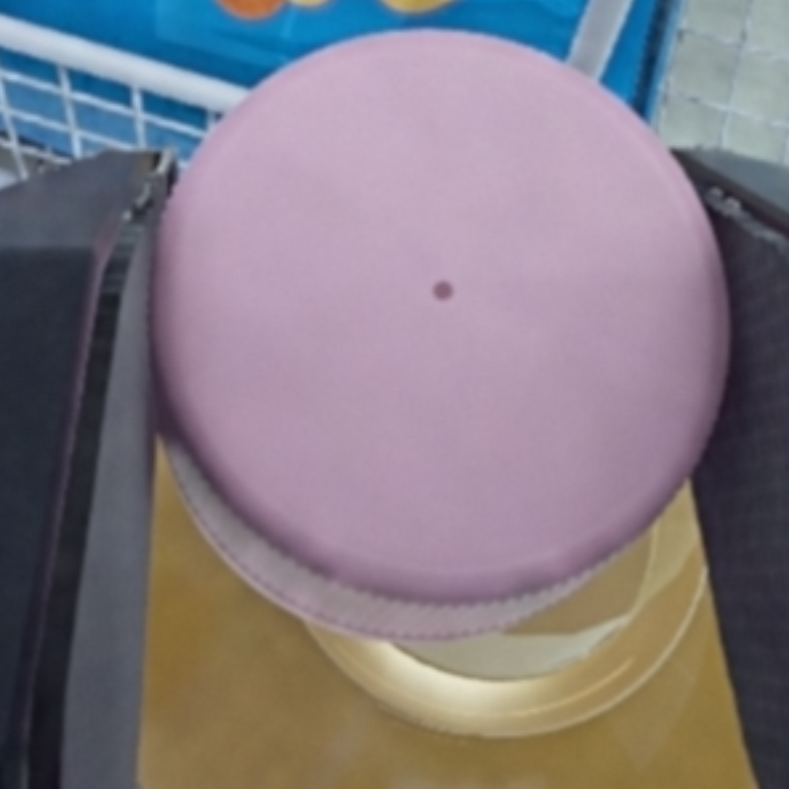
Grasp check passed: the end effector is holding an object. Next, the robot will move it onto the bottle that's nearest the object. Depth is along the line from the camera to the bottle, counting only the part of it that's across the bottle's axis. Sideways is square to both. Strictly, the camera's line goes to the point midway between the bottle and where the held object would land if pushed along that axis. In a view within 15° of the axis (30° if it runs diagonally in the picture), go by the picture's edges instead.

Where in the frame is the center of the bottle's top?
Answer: [524, 432]

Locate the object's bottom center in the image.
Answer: [408, 374]

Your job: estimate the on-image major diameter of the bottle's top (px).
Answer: 400 px

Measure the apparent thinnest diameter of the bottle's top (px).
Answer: 373 px

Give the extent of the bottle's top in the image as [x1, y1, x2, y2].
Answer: [330, 249, 719, 638]

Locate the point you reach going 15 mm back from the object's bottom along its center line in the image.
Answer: [436, 307]

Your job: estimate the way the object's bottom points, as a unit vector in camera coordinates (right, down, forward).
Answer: [-0.05, 0.44, 0.90]

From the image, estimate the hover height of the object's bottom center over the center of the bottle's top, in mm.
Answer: 9 mm

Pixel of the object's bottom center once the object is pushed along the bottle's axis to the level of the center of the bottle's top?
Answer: [396, 416]

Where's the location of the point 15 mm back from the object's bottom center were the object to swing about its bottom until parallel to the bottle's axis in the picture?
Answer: [434, 288]

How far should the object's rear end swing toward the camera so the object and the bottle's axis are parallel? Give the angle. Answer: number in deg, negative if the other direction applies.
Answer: -3

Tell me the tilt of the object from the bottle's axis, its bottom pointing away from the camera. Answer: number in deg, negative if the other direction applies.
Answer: 3

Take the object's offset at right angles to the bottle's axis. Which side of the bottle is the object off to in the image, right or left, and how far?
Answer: Left, 8 mm

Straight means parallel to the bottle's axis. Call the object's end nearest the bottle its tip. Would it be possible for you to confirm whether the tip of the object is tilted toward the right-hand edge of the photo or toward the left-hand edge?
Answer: It is tilted toward the left-hand edge.

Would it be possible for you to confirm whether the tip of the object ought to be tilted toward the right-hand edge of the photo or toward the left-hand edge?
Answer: It ought to be tilted toward the right-hand edge.
